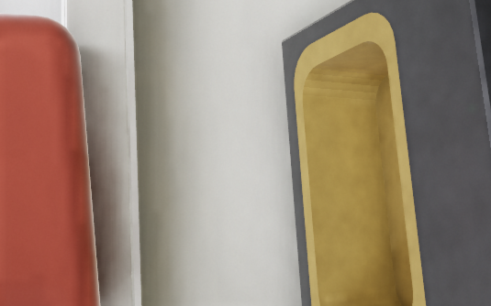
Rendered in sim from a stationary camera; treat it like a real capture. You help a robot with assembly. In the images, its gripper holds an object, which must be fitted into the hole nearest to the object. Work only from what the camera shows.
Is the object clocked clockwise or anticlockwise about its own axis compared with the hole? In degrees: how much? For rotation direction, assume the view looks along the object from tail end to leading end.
0°
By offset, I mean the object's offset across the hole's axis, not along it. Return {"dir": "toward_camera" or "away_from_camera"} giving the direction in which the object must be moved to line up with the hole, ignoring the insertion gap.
{"dir": "toward_camera"}
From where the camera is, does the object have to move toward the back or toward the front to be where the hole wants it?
front
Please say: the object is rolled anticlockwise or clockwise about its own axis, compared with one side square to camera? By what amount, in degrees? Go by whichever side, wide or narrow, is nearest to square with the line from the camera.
Anticlockwise, 7°
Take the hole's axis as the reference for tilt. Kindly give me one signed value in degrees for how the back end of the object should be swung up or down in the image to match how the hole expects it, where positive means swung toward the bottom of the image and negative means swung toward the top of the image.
-4°
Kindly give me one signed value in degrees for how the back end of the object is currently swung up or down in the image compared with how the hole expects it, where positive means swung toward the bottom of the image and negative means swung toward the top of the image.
+4°
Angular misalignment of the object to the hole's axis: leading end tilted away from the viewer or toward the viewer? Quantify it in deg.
Away, 1°
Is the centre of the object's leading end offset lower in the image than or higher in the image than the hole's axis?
Lower
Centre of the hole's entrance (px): (351, 185)
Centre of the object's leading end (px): (73, 193)
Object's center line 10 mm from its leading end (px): (18, 198)
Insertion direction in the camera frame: [0.80, 0.07, 0.59]
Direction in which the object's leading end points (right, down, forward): [0.79, 0.01, 0.61]
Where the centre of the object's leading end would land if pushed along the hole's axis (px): (338, 189)
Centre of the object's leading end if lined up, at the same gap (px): (81, 188)
